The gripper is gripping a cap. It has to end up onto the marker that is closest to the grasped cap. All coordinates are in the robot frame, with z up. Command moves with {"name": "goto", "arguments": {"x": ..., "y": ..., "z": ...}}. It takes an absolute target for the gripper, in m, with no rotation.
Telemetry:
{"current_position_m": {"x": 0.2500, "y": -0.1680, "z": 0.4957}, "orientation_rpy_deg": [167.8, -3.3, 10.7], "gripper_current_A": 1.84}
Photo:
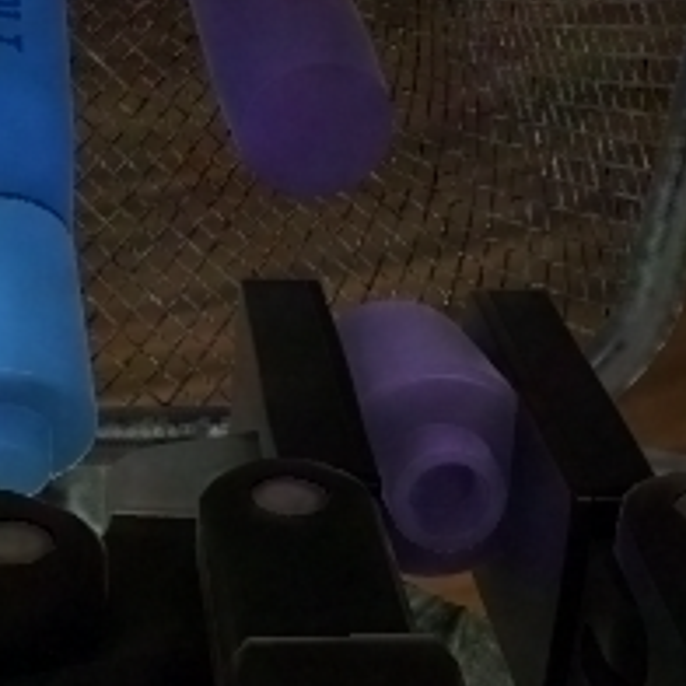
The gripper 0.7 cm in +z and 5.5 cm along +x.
{"name": "goto", "arguments": {"x": 0.3050, "y": -0.1680, "z": 0.5027}}
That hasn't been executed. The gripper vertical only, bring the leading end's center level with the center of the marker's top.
{"name": "goto", "arguments": {"x": 0.2500, "y": -0.1680, "z": 0.4672}}
